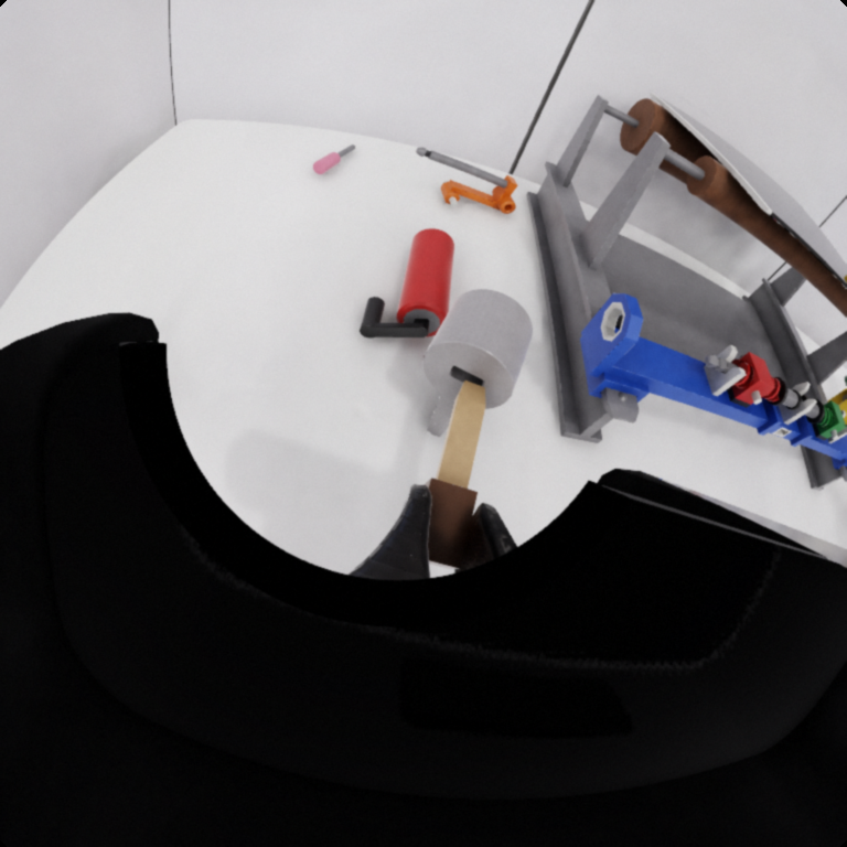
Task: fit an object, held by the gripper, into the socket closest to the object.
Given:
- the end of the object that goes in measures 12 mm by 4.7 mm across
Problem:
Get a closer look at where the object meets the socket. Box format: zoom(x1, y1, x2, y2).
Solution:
zoom(400, 330, 540, 470)
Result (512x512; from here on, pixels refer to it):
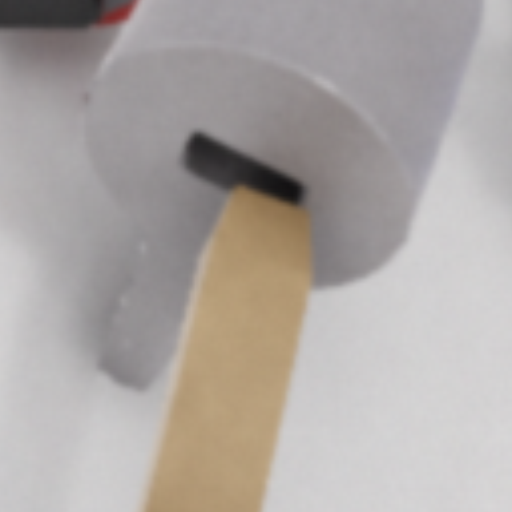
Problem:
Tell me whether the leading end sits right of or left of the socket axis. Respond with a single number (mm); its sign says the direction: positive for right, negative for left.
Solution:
+4.1
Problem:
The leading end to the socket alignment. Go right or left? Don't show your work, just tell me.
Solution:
Left
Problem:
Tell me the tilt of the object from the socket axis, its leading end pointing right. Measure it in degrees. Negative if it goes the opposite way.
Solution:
-9
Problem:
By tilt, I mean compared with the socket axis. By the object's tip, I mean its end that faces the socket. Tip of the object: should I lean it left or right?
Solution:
Right.
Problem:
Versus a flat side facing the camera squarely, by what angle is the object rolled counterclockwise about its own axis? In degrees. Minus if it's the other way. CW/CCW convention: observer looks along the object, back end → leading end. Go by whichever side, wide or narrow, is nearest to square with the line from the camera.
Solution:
-14
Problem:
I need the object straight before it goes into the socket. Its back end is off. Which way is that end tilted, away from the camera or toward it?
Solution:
Away from the camera.
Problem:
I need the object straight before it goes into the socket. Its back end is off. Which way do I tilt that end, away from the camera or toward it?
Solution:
Toward the camera.
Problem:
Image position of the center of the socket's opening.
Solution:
[242, 176]
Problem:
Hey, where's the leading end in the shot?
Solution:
[271, 199]
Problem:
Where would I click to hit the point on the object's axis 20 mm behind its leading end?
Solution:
[235, 356]
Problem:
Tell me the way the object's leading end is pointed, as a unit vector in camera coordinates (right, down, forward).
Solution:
[0.25, -0.88, 0.40]
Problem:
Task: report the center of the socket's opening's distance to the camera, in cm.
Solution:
17.1 cm
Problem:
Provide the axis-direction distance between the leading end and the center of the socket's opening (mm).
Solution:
1.3
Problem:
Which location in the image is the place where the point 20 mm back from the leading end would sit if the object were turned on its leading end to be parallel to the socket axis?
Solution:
[211, 336]
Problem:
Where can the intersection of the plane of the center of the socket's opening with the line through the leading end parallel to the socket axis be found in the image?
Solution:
[275, 191]
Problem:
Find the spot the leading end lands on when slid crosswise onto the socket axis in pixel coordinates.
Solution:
[238, 184]
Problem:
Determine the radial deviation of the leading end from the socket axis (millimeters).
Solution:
4.1
